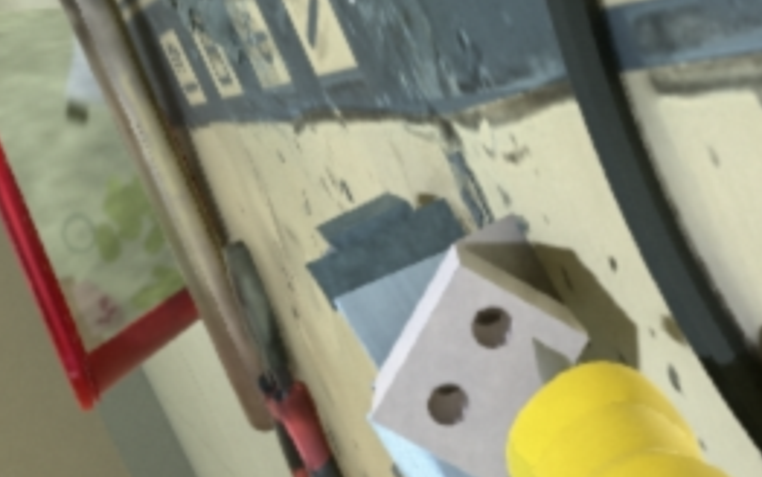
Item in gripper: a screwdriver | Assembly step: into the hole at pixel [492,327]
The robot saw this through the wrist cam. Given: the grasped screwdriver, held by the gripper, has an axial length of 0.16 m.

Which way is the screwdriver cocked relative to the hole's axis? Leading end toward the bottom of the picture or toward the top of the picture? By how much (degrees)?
7 degrees up
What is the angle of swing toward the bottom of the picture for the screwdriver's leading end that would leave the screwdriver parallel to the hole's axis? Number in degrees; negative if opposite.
7
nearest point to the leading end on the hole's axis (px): (501, 351)
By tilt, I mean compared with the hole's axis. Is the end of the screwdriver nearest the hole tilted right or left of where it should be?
left
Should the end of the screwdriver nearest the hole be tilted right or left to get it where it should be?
right
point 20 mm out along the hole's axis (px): (499, 345)
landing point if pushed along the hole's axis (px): (531, 325)
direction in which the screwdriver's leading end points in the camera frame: [-0.14, -0.19, 0.97]
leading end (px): (544, 349)
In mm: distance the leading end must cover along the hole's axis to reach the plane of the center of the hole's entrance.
Hard to tell when looking along the axis: about 10 to 37 mm. A look from the side would settle it.
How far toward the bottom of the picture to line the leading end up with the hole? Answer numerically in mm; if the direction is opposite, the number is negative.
0.3
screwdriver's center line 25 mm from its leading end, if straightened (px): (559, 376)
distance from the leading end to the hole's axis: 7.7 mm
